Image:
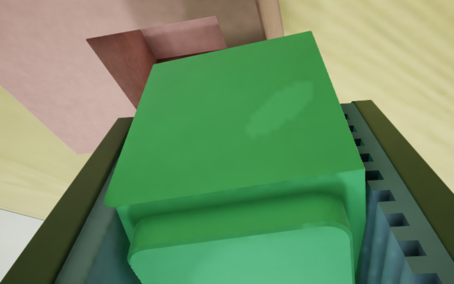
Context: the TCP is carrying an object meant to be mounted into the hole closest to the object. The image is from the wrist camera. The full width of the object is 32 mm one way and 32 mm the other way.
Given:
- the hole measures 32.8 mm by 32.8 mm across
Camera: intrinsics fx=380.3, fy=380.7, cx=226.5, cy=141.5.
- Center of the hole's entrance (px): (173, 76)
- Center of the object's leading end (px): (245, 113)
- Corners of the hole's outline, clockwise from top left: (85, 39), (215, 15), (247, 107), (143, 119)
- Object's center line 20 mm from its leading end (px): (248, 176)
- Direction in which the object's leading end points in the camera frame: [0.02, -0.62, 0.78]
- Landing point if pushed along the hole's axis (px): (248, 58)
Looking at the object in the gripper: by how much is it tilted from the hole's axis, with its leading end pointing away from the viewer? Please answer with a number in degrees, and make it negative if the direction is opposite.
+18.2
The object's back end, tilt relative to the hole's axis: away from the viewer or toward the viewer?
Toward
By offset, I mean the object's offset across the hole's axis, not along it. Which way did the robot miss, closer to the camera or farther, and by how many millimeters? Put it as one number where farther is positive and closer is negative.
-10.0 mm
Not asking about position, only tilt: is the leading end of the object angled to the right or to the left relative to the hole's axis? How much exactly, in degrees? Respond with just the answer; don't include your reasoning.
0.1° right
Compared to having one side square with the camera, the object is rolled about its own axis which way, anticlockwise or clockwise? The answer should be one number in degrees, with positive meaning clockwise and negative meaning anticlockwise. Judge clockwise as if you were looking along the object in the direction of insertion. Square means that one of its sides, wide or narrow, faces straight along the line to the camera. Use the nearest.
-10.1
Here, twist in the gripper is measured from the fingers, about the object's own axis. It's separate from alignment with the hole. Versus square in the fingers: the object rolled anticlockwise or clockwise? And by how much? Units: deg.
8.1° anticlockwise
